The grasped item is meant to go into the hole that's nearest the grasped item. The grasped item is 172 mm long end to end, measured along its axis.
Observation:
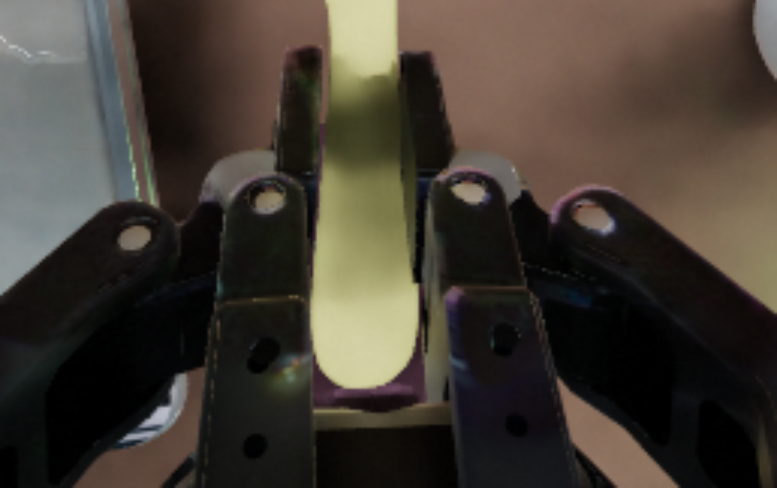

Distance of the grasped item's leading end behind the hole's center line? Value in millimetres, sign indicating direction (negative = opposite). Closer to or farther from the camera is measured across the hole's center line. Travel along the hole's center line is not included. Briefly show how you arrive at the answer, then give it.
Leading end at x=365, y=384, hole at x=364, y=401
Gap along the axis ≈ 0.1 mm
Pushed straight in, it lands at x=365, y=385
Its miss has a component of 16.3 px away from the viewer
Scale that way ≈ 4.34 px/mm
Offset = 16.3 / 4.34 = 3.8 mm
=> 3.8
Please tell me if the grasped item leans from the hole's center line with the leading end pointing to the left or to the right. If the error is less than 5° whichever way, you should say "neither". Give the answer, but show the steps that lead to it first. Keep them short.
Leading end at x=365, y=384
50 mm back along its center line: x=366, y=188
If it were straight, that would be at x=365, y=189
The difference has a component of 0.6 px to the right
At about 4.81 px/mm, that's 0.6 / 4.81 = 0.1 mm
Its back end leans asin(0.1 / 50) = 0° that way
=> neither
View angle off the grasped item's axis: 41°
